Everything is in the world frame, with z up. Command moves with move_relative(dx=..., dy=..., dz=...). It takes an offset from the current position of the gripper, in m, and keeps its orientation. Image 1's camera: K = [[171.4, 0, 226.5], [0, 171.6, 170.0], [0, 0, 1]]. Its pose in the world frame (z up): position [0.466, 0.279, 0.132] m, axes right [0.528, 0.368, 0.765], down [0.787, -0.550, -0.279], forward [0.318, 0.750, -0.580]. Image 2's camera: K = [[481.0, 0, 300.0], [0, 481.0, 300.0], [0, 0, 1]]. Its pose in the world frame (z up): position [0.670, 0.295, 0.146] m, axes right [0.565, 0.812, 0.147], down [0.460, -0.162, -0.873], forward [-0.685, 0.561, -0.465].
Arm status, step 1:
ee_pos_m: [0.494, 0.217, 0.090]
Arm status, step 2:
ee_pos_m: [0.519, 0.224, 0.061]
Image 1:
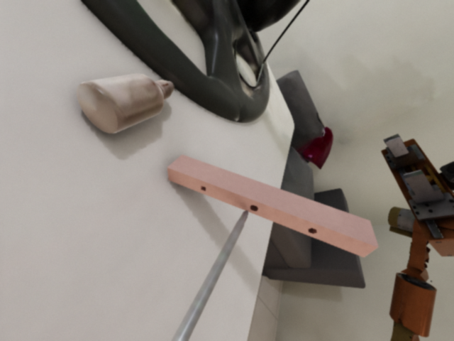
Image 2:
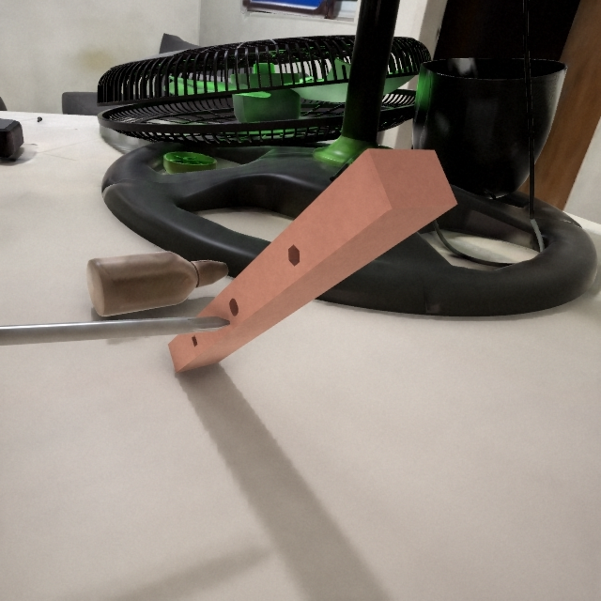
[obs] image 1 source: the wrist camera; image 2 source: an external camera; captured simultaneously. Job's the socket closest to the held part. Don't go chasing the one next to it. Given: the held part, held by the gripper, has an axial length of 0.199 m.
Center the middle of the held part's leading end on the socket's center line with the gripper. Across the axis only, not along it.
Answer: move_relative(dx=0.000, dy=0.000, dz=0.006)
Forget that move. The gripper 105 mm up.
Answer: move_relative(dx=0.000, dy=0.000, dz=0.105)
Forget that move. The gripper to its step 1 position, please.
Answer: move_relative(dx=-0.025, dy=-0.007, dz=0.029)
